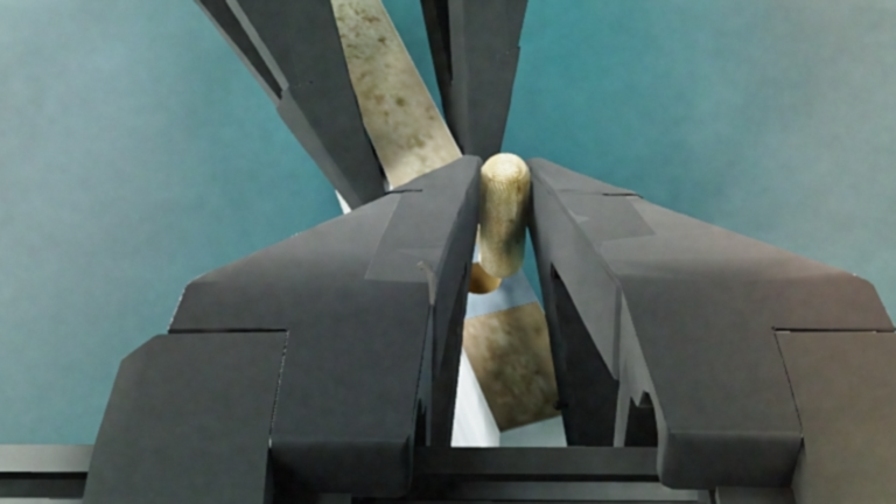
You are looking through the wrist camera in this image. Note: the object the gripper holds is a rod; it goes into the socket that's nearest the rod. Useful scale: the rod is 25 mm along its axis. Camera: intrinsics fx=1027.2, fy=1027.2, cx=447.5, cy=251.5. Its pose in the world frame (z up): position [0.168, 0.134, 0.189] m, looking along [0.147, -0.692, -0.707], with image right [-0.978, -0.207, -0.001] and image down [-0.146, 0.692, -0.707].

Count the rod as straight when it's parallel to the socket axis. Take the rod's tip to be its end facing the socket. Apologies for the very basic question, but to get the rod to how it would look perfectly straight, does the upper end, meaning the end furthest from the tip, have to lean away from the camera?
Yes
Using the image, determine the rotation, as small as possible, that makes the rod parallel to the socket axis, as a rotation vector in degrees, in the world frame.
[6, 1, 0]
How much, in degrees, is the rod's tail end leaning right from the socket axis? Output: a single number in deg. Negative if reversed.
0
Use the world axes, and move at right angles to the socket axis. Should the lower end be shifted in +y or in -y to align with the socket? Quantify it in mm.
0.6 mm +y
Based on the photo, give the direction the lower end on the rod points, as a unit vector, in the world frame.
[0.01, -0.11, -0.99]
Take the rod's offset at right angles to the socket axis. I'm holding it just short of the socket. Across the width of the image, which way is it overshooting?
To the right.
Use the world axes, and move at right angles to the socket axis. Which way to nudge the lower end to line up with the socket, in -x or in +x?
+x
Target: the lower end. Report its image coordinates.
(501, 264)
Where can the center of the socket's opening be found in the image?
(479, 278)
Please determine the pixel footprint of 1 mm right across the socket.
5.6
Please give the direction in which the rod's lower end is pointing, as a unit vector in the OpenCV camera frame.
[0.01, 0.62, 0.78]
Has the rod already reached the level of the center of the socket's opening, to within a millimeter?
No
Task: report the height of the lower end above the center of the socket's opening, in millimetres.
3.8
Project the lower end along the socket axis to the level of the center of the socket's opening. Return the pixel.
(500, 279)
